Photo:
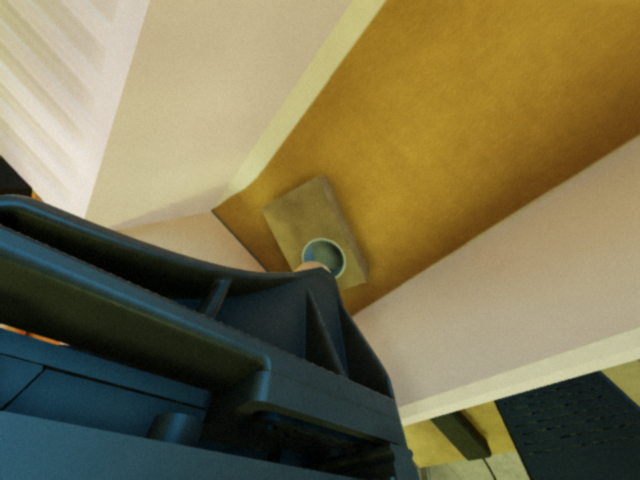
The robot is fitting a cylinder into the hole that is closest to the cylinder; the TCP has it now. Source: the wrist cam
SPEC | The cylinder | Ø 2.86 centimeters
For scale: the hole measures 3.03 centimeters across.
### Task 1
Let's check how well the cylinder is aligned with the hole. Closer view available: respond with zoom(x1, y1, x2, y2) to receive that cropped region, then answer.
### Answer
zoom(250, 190, 370, 310)
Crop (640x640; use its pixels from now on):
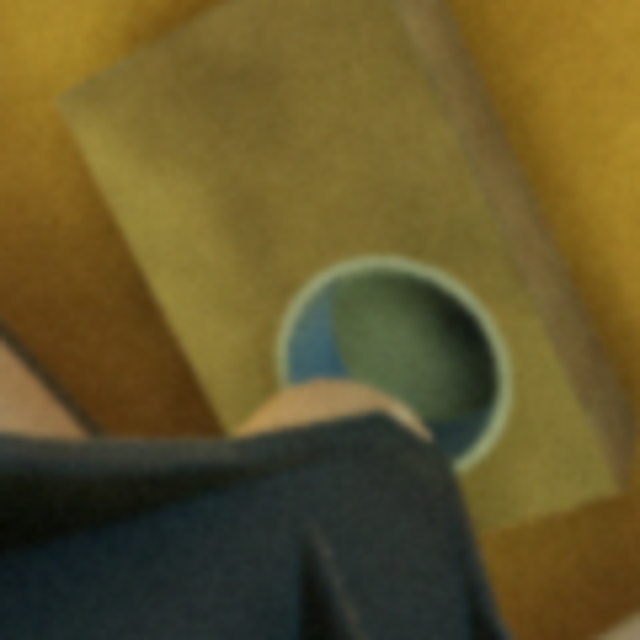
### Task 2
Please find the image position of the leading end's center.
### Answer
(343, 480)
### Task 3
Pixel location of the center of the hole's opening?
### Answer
(390, 374)
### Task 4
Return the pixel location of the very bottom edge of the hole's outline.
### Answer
(389, 473)
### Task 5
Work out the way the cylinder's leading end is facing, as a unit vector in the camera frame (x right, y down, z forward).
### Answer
[0.31, -0.27, 0.91]
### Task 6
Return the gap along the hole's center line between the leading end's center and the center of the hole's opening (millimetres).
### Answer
11 mm
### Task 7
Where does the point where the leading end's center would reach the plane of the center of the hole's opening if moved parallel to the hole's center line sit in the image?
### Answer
(369, 444)
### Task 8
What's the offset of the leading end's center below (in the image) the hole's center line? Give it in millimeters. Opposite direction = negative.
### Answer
+11
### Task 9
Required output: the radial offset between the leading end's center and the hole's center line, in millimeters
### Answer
12 mm
